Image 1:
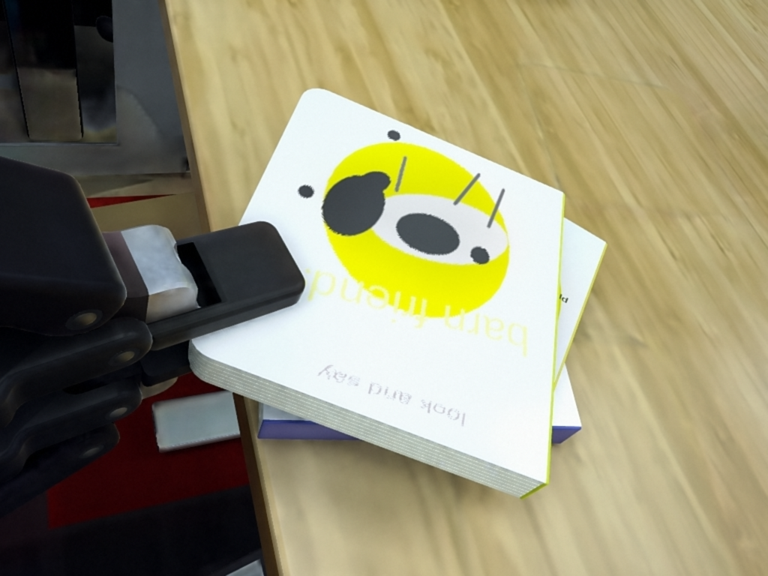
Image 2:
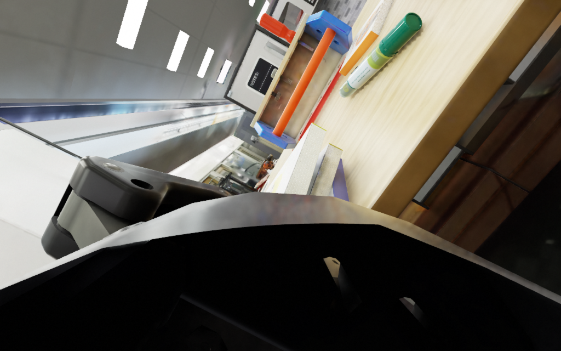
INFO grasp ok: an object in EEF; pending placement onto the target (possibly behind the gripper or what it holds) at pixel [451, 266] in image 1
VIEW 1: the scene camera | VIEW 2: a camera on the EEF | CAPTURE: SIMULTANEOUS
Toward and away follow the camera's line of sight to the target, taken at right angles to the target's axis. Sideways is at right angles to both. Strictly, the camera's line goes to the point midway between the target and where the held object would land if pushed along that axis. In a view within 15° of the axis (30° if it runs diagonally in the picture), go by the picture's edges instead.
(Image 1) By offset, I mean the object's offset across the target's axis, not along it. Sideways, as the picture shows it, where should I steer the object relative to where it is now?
Further right

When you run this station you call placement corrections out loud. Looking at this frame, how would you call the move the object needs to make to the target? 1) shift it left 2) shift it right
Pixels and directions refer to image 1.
2

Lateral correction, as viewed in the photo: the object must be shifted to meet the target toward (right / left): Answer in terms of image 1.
Right

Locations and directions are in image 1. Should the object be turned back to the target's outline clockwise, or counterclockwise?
clockwise

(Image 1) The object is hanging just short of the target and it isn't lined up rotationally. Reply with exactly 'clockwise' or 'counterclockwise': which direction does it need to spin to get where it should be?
clockwise

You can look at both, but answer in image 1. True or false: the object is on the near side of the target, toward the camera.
True

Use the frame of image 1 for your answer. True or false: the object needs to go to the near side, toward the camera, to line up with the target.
False
